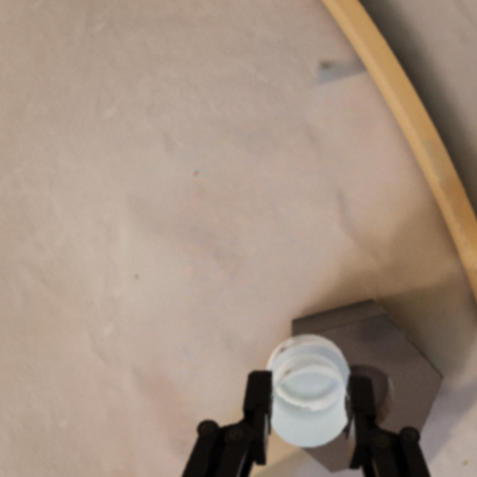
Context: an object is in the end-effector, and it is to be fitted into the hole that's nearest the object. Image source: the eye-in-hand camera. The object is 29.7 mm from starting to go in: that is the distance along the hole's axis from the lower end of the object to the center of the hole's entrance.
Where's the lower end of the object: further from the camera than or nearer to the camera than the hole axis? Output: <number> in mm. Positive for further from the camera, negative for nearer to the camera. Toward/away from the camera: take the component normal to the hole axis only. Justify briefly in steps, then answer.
Leading end at (306, 373), hole at (357, 400)
Gap along the axis ≈ 29.7 mm
Pushed straight in, it lands at (305, 352)
Its miss has a component of 57.9 px nearer to the camera
Scale that way ≈ 1.7 px/mm
Offset = 57.9 / 1.7 = 34.1 mm
=> -34.1
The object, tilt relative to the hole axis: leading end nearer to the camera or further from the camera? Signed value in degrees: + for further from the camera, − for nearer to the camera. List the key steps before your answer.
If it were straight, the object would be seen about 22° from end-on
It's seen about 19° from end-on
Its back end leans 22 - 19 = 3° nearer to the camera, so its leading end points further from the camera
=> 3
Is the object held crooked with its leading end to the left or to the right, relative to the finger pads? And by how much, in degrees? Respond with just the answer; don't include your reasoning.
0°
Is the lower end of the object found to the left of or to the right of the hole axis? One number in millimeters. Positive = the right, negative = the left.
-22.4
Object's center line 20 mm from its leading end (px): (307, 388)
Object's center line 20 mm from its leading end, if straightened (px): (307, 390)
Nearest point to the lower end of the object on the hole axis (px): (365, 425)
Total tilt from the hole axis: 3°
